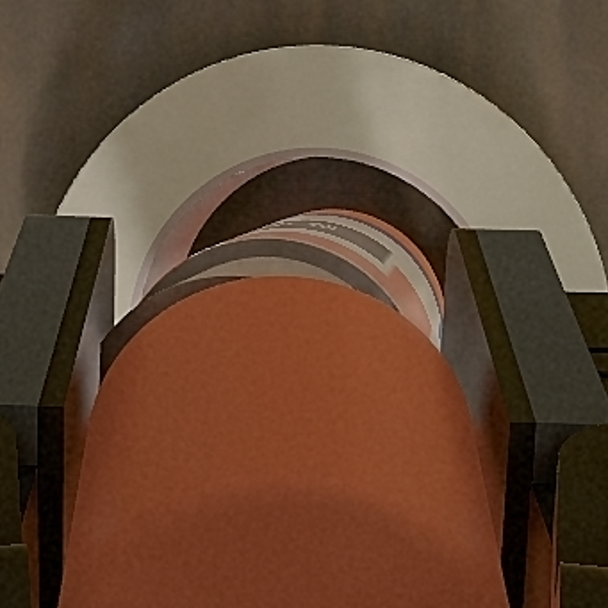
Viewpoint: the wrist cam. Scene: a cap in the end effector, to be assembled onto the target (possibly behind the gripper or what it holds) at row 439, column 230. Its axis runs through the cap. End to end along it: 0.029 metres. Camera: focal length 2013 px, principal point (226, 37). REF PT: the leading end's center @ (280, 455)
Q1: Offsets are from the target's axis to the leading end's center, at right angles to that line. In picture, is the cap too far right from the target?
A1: Yes
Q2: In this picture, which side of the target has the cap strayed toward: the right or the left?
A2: It has strayed toward the right.
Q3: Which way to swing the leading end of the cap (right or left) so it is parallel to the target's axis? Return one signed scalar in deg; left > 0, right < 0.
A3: -6
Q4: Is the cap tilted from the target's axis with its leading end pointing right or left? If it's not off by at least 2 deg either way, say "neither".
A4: Left
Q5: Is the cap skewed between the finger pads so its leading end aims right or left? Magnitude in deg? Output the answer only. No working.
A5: 0 deg
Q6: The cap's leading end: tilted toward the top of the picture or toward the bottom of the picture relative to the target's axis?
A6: Up
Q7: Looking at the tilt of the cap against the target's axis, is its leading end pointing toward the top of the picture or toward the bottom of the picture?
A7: Up
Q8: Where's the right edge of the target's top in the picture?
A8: (395, 442)
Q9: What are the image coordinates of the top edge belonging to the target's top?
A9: (230, 273)
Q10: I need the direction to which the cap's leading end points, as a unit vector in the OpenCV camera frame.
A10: [0.02, -0.27, 0.96]
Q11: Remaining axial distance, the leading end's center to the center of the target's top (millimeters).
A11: Unclear when looking along the axis: about 0 to 8 mm. A look from the side would settle it.
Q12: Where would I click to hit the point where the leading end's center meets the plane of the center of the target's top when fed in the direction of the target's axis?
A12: (289, 442)
